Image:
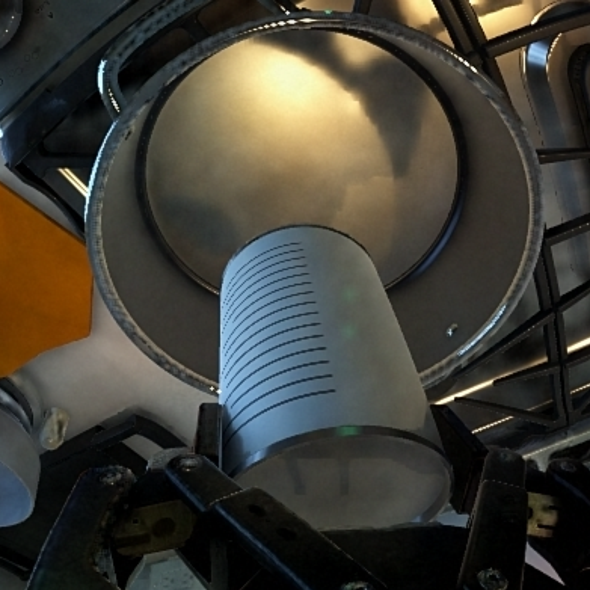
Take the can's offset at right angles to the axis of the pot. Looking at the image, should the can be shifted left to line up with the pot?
No
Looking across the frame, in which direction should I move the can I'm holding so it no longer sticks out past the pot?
To the right.
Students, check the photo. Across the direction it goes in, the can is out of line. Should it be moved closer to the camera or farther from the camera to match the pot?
Closer
